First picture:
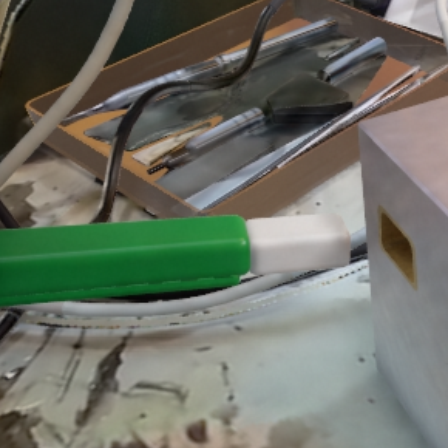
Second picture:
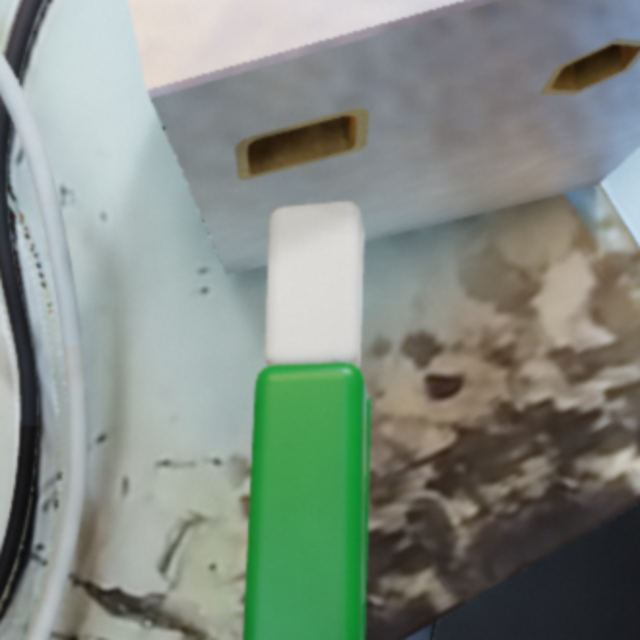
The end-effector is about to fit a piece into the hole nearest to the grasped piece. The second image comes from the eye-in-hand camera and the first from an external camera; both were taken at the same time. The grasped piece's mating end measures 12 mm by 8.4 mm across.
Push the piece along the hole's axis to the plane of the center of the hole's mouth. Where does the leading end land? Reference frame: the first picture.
(395, 222)
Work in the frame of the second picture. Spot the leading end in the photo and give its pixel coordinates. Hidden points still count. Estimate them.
(317, 215)
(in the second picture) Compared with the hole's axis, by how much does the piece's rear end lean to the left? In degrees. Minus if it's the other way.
12.1
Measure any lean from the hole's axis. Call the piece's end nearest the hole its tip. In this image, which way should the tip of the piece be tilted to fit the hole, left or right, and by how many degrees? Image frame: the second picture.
Left, 12.1 degrees
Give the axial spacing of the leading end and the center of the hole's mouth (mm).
10 mm
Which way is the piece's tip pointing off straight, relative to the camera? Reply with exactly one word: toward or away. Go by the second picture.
away
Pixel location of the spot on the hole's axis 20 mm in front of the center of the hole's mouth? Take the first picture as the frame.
(295, 281)
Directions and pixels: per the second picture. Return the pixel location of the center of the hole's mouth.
(301, 145)
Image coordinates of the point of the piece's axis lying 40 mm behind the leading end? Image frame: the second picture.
(306, 586)
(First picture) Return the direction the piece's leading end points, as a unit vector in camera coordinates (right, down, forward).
[0.97, -0.08, 0.25]
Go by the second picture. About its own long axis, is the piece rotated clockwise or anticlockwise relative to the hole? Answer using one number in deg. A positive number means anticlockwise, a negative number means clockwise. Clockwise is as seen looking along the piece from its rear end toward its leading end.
8.2
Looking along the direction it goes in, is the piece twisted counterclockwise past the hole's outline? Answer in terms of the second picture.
Yes.
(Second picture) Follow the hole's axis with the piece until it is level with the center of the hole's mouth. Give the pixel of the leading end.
(300, 125)
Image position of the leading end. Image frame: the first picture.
(346, 239)
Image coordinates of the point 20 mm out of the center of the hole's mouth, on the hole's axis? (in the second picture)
(334, 318)
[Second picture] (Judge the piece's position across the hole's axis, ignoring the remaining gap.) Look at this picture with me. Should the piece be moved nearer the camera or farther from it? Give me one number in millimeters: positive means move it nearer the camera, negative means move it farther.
-5 mm
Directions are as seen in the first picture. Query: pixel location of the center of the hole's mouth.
(396, 245)
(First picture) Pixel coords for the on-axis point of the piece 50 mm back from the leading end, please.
(41, 263)
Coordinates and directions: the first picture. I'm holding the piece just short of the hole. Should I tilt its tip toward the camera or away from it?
Away from the camera.
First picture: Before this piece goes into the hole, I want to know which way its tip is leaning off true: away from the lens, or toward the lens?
Toward the lens
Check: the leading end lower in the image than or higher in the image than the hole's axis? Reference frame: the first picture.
higher
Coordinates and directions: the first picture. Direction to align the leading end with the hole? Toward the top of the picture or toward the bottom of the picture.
down
